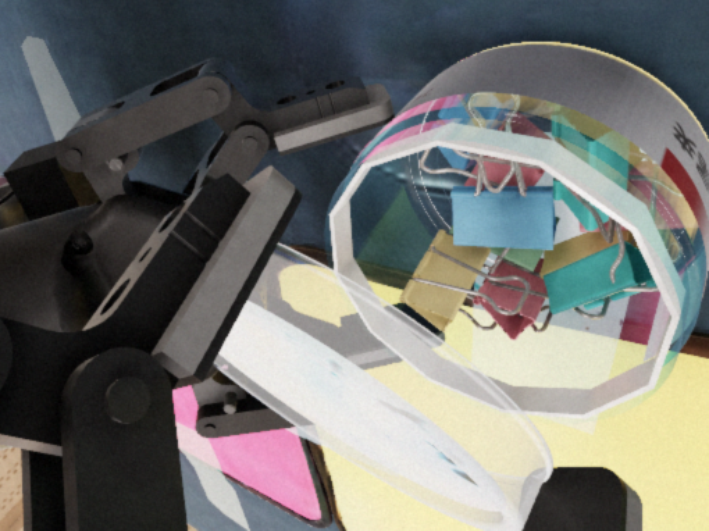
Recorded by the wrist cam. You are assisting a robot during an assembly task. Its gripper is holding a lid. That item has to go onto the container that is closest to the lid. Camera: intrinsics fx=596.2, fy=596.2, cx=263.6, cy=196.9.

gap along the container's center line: 45 mm
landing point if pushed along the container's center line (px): (409,247)
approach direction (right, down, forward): [0.58, -0.52, 0.63]
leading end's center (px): (331,351)

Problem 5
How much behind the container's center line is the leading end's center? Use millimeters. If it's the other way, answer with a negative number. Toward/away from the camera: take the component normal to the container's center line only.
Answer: -1
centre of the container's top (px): (475,292)

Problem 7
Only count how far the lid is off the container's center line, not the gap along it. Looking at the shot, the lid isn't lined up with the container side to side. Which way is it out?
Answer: Left

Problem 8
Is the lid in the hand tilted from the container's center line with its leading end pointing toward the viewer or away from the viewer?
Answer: toward

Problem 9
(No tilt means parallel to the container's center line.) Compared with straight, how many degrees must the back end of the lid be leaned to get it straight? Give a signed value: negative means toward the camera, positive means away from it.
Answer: -20°
